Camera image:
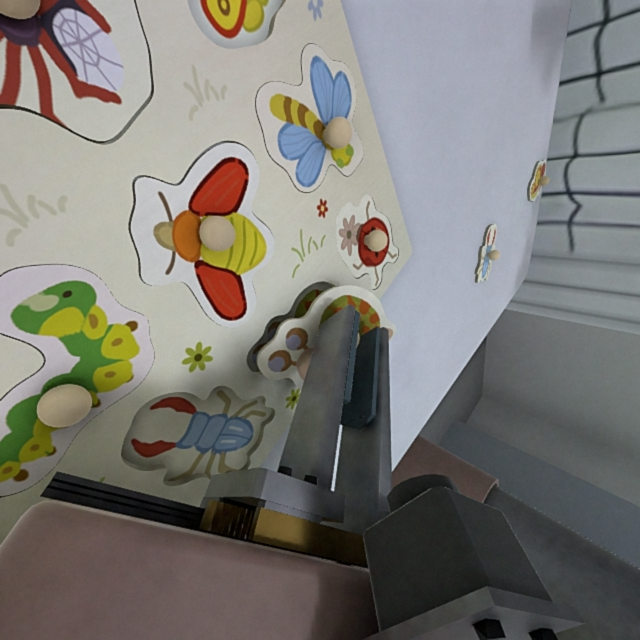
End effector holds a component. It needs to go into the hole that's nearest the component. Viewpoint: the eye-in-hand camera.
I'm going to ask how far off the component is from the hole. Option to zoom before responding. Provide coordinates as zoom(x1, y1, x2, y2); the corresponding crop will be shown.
zoom(180, 220, 430, 470)
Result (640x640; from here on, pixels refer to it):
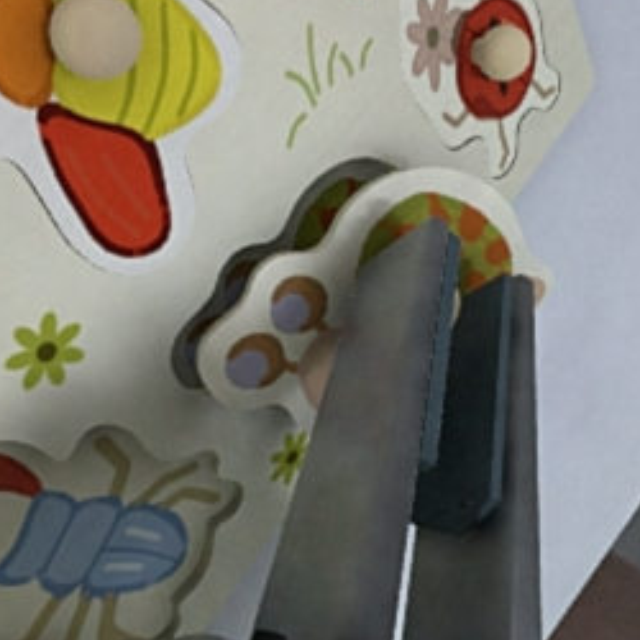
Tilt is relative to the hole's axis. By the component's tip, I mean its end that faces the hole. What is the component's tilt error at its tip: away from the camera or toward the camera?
The tip is off by 24° away from the camera.
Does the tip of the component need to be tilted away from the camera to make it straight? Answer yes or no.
no
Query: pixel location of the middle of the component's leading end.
(382, 315)
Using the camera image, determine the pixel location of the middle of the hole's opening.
(324, 296)
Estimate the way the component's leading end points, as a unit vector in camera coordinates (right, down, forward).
[-0.34, -0.15, 0.93]
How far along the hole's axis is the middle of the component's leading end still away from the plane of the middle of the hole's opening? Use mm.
17.8 mm
